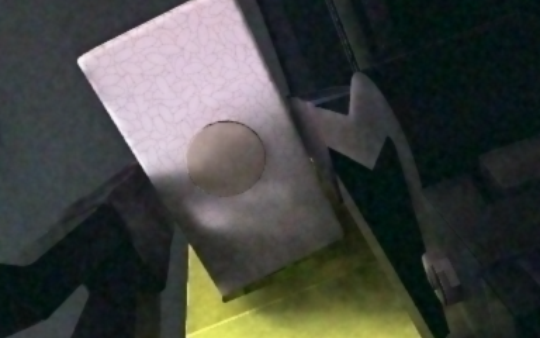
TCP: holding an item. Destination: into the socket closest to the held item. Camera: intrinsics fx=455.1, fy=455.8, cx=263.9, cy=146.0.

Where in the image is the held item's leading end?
(277, 248)
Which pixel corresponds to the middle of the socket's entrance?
(278, 251)
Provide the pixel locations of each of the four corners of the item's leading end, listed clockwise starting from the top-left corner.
(217, 257), (324, 204), (346, 237), (223, 299)
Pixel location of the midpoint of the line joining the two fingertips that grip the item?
(230, 153)
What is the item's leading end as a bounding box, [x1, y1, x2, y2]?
[217, 204, 346, 299]
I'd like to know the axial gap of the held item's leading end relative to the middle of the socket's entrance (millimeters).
3.3 mm
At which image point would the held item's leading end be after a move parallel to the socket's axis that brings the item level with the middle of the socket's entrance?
(281, 256)
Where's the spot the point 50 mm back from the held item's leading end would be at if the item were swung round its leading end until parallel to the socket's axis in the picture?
(195, 103)
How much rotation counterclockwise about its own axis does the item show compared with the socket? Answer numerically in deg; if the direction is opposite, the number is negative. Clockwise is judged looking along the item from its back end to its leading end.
7
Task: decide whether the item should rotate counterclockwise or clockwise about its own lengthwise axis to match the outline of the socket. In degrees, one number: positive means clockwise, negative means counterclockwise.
7
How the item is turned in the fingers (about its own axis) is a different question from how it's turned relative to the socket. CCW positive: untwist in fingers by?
-5°
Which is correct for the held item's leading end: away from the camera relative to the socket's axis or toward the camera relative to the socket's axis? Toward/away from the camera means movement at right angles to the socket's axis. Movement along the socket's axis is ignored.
toward
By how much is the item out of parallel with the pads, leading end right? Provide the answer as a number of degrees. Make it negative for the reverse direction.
2
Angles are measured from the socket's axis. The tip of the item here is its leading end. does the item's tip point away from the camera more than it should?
no
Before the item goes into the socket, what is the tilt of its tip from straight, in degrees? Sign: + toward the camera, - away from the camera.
+9°
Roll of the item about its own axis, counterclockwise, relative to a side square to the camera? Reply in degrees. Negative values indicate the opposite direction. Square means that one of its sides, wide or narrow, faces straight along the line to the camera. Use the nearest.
-4
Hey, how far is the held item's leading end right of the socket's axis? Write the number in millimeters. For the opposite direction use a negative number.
0.2
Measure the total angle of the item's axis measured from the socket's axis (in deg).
9 degrees
